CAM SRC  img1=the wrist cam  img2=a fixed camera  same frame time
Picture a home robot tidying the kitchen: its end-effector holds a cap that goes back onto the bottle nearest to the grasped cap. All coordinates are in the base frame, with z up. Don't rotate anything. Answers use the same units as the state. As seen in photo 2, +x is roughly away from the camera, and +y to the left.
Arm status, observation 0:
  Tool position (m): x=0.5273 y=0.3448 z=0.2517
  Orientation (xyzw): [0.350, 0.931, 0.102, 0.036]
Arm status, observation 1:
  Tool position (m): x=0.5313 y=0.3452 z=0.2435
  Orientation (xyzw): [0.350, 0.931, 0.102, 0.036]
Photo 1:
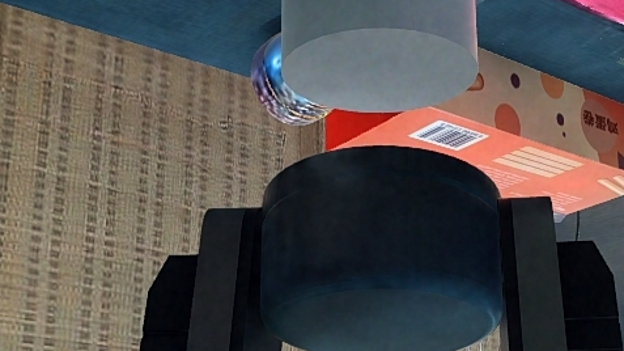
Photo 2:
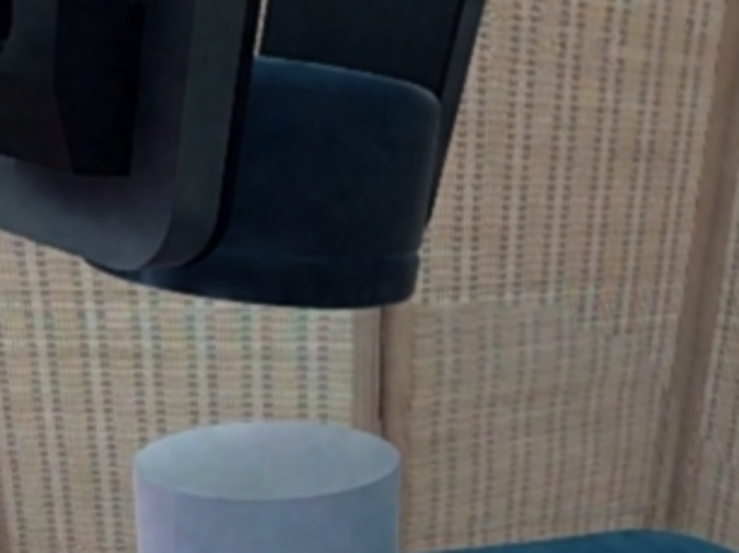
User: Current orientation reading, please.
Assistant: [0.350, 0.931, 0.102, 0.036]

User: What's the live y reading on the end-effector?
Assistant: 0.3452 m

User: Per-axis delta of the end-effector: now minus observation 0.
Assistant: x=0.0040 y=0.0004 z=-0.0082

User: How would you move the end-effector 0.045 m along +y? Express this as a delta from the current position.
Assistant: x=0.0000 y=0.0450 z=0.0000
